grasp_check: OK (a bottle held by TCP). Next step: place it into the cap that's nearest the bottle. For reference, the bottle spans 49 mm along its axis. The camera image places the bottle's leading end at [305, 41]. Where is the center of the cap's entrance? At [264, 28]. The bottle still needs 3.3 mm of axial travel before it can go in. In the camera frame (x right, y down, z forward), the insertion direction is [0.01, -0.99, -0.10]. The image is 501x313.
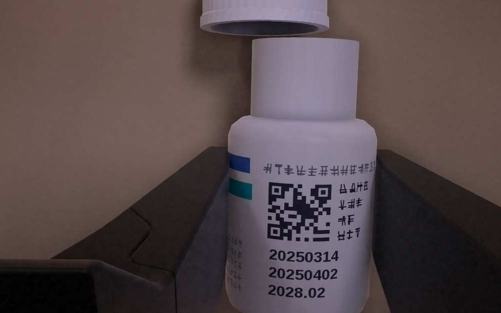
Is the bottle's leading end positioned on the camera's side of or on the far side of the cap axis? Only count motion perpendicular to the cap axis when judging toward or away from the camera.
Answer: Camera's side
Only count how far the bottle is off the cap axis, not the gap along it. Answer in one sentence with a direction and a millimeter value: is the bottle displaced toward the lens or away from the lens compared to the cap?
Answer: It is displaced 8.4 mm toward the lens.
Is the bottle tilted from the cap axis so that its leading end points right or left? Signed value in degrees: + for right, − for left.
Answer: 1
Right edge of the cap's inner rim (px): [319, 28]
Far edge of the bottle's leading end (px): [303, 45]
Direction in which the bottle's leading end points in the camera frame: [0.02, -0.99, -0.14]
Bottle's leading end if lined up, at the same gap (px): [264, 46]
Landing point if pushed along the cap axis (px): [305, 22]
